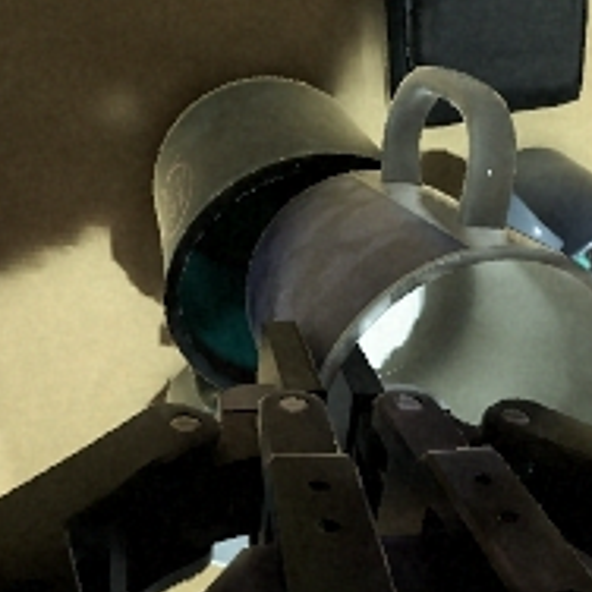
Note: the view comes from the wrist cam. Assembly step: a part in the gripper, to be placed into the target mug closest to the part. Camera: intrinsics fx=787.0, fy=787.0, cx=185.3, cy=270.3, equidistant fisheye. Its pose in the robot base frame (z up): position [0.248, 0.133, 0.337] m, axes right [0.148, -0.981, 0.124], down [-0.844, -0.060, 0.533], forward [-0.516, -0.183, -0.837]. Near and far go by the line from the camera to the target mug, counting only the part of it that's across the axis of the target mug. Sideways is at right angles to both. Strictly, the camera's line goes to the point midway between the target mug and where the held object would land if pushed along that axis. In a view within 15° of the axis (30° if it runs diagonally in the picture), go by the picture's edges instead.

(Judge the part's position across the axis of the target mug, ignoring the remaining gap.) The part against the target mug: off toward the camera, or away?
toward the camera
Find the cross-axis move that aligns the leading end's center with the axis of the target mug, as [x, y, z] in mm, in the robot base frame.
[-17.3, 5.6, 0.0]
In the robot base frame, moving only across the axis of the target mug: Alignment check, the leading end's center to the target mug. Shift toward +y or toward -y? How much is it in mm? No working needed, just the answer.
+y, 6 mm
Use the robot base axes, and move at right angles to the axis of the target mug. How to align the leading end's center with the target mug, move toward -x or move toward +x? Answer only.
-x
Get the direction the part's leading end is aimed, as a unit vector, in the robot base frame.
[-0.26, -0.09, -0.96]
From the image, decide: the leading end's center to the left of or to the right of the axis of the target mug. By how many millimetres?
Right, 15 mm
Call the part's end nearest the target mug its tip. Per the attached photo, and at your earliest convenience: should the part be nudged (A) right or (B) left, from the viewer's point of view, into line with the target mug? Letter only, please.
B
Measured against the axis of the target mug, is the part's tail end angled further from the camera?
No
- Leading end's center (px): (363, 289)
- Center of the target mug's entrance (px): (315, 294)
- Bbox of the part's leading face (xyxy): [245, 170, 473, 397]
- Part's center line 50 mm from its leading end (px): (417, 350)
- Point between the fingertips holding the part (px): (299, 361)
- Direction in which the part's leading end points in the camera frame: [-0.07, -0.29, 0.96]
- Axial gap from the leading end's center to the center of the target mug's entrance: 22 mm
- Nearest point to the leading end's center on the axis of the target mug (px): (333, 333)
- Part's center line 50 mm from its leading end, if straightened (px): (420, 393)
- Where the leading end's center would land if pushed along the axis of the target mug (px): (343, 252)
